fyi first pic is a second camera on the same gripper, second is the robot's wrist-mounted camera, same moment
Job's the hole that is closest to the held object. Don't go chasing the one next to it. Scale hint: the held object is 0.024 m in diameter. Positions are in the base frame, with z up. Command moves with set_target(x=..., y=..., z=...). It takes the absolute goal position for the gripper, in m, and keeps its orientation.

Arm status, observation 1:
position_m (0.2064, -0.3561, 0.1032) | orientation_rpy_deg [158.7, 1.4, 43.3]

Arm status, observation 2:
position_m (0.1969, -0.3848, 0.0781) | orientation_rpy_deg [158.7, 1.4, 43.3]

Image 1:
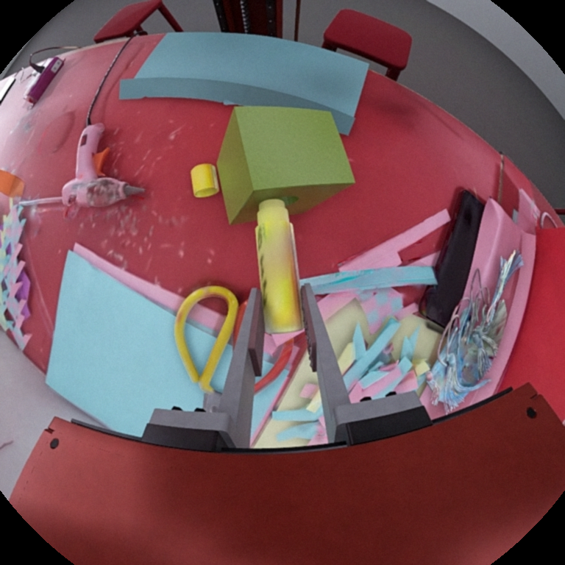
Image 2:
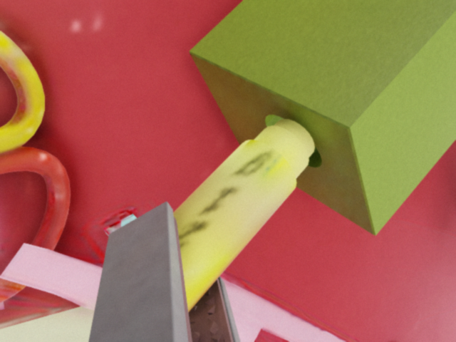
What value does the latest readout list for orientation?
[158.7, 1.4, 43.3]

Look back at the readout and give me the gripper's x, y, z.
(0.1969, -0.3848, 0.0781)

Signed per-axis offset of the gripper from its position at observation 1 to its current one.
(-0.0095, -0.0287, -0.0251)
